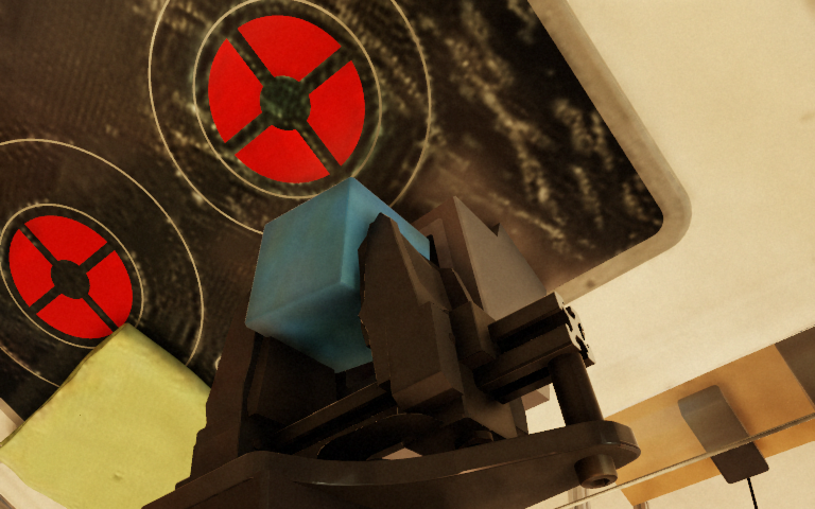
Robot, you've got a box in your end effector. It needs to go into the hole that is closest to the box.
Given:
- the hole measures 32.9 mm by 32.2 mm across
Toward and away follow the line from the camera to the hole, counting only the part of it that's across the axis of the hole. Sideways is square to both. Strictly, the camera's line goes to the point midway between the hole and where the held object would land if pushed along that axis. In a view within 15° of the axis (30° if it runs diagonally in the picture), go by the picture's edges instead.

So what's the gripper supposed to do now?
Turn the box 10 degrees counterclockwise, as seen from its tail end. Then push it straight in.

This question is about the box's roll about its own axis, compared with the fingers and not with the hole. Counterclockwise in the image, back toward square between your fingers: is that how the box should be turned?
Yes

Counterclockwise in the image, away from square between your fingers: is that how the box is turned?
No
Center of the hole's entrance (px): [390, 309]
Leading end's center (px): [384, 307]
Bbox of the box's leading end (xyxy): [335, 239, 433, 375]
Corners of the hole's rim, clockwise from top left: [339, 290], [432, 232], [454, 332], [346, 389]
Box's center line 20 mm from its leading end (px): [330, 271]
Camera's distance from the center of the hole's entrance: 15.7 cm
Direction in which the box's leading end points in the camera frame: [0.61, 0.48, 0.63]
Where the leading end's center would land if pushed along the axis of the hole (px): [389, 311]
